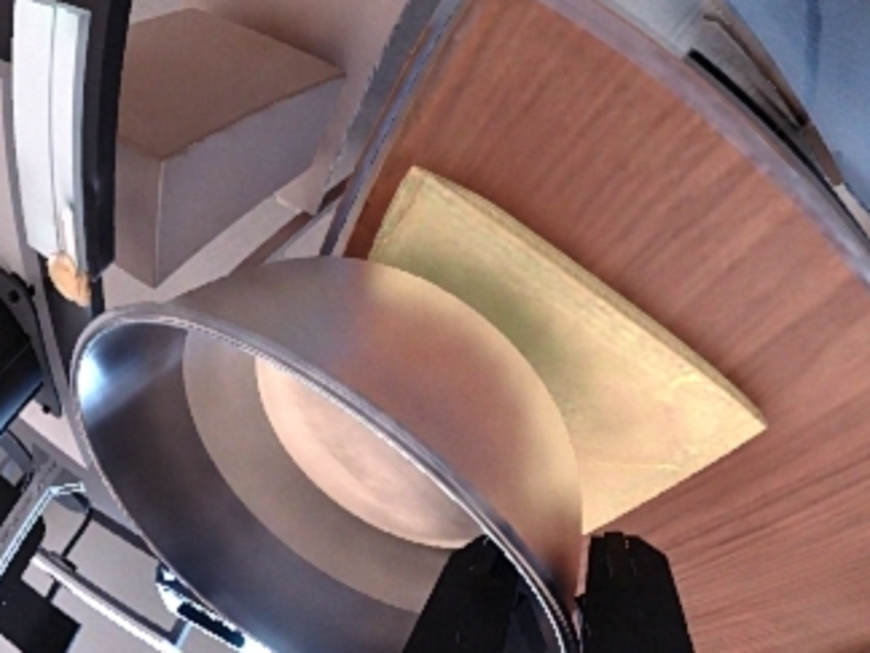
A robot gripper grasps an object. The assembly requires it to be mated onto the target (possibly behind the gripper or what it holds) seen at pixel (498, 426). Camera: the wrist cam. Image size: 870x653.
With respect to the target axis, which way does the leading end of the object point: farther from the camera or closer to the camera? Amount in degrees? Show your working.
Leading end at (389, 430)
30 mm back along its center line: (325, 516)
If it were straight, that would be at (336, 529)
The difference has a component of 5.6 px closer to the camera
At about 1.9 px/mm, that's 5.6 / 1.9 = 2.9 mm
Its tail end leans asin(2.9 / 30) = 6° that way, so its leading end points farther from the camera
Final answer: Farther, 6°
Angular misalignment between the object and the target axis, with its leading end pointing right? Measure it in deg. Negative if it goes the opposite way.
6
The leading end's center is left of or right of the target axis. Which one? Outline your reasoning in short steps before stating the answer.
Leading end at (389, 430), target at (498, 426)
Gap along the axis ≈ 20.1 mm
Pushed straight on, it lands at (418, 377)
Its miss has a component of 94.2 px left
Scale that way ≈ 3.62 px/mm
Offset = 94.2 / 3.62 = 26.0 mm
Final answer: Left
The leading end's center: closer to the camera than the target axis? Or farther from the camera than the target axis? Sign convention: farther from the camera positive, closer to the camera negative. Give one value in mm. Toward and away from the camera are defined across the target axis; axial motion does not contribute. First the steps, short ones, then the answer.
Leading end at (389, 430), target at (498, 426)
Gap along the axis ≈ 20.1 mm
Pushed straight on, it lands at (418, 377)
Its miss has a component of 11.7 px closer to the camera
Scale that way ≈ 2.39 px/mm
Offset = 11.7 / 2.39 = 4.9 mm
Final answer: -4.9
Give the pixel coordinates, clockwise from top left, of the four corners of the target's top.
(416, 169), (773, 429), (539, 561), (303, 427)
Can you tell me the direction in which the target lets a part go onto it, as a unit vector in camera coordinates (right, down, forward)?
[0.28, -0.74, 0.61]
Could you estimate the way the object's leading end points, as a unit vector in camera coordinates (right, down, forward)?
[0.35, -0.64, 0.69]
